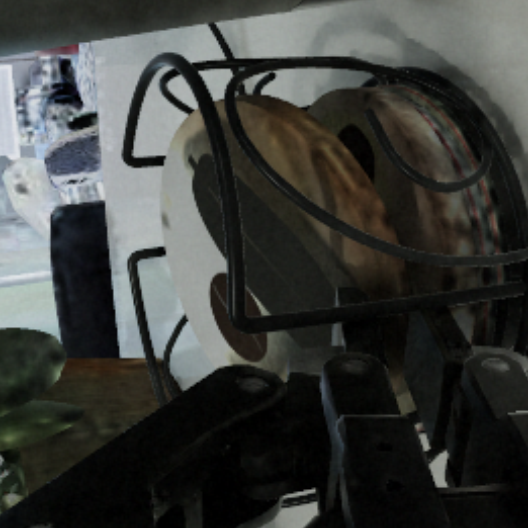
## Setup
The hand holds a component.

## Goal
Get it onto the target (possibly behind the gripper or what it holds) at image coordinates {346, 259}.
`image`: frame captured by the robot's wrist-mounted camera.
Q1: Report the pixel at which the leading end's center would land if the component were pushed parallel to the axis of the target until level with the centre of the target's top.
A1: (345, 258)
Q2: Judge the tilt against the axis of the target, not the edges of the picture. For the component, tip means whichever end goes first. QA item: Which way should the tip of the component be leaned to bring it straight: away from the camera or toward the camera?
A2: The tip should be leaned 12° toward the camera.
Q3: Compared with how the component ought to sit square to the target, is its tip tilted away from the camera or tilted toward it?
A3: Away from the camera
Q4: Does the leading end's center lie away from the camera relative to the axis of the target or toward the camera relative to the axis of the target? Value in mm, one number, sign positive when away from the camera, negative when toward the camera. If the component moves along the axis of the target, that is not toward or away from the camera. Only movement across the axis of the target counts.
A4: 0.8
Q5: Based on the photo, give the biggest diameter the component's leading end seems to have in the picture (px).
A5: 351 px
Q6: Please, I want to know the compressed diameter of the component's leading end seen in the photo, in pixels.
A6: 203 px
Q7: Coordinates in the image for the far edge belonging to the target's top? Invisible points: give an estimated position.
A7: (282, 268)
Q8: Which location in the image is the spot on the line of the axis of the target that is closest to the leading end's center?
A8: (281, 268)
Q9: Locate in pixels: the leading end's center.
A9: (280, 267)
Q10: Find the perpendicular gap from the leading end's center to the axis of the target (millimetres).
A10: 0.9 mm
